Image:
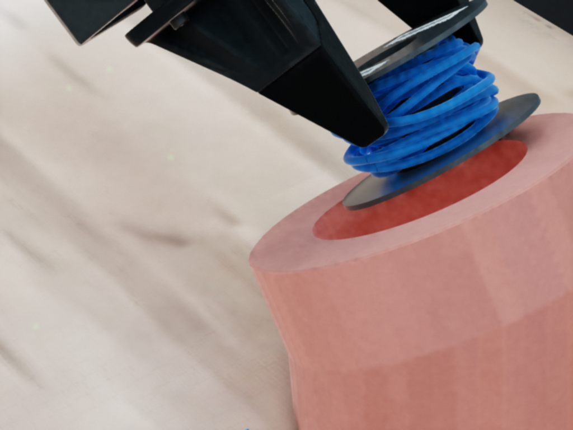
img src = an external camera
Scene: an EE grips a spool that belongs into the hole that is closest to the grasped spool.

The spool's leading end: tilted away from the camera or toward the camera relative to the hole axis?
toward
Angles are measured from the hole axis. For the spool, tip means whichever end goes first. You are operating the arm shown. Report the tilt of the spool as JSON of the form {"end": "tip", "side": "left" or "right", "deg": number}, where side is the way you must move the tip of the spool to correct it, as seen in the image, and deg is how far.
{"end": "tip", "side": "left", "deg": 7}
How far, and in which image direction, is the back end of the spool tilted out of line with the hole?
7° to the left
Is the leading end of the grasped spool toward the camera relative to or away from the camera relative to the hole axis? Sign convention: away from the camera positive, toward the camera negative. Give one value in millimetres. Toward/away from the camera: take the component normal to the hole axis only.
12
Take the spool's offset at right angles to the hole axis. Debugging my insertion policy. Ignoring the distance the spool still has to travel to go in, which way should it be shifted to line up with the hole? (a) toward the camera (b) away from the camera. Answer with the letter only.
a
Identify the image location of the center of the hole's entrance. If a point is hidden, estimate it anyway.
(418, 188)
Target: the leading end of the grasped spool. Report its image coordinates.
(441, 153)
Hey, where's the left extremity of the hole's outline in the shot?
(312, 231)
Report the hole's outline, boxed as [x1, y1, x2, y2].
[312, 140, 527, 239]
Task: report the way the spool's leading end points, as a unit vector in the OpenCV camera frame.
[0.49, 0.86, 0.14]
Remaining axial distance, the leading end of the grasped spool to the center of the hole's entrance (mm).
5 mm
